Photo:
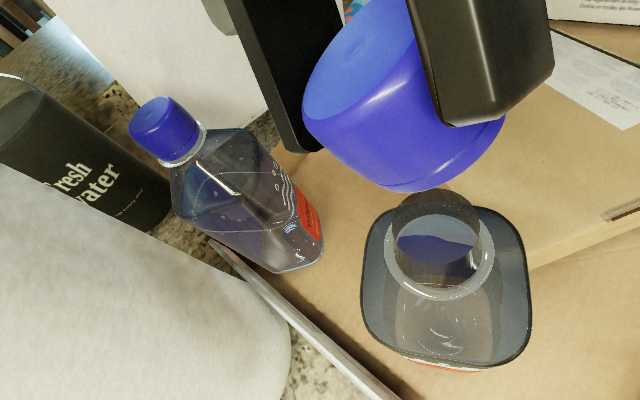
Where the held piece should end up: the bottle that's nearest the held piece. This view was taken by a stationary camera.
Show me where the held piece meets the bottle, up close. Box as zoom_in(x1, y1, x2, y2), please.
zoom_in(230, 10, 600, 380)
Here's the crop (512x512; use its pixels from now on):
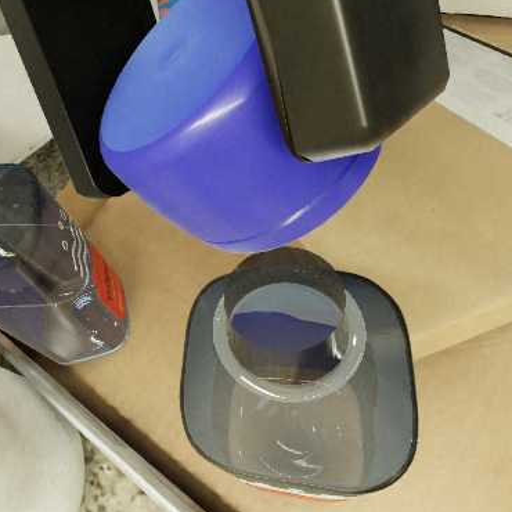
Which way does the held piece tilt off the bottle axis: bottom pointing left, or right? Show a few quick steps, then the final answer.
Bottom at (275, 164)
20 mm back along its center line: (185, 68)
If it were straight, that would be at (266, 36)
The difference has a component of 86.2 px left
At about 9.53 px/mm, that's 86.2 / 9.53 = 9.0 mm
Its rear end leans asin(9.0 / 20) = 27° that way, so its bottom points right
So: Right
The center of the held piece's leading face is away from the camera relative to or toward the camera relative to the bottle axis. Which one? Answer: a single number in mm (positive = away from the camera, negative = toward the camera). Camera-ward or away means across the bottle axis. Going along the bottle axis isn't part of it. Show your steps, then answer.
Bottom at (275, 164), bottle at (281, 296)
Gap along the axis ≈ 32.0 mm
Pushed straight on, it lands at (282, 269)
Its miss has a component of 26.6 px away from the camera
Scale that way ≈ 4.5 px/mm
Offset = 26.6 / 4.5 = 5.9 mm
So: +5.9
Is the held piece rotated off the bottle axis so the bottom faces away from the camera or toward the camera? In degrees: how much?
Toward, 3°
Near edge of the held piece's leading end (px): (279, 251)
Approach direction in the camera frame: [0.34, 0.48, 0.81]
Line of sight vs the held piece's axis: 50°
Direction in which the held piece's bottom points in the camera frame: [0.72, 0.43, 0.55]
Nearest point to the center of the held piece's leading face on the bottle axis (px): (273, 198)
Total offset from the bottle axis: 5.9 mm
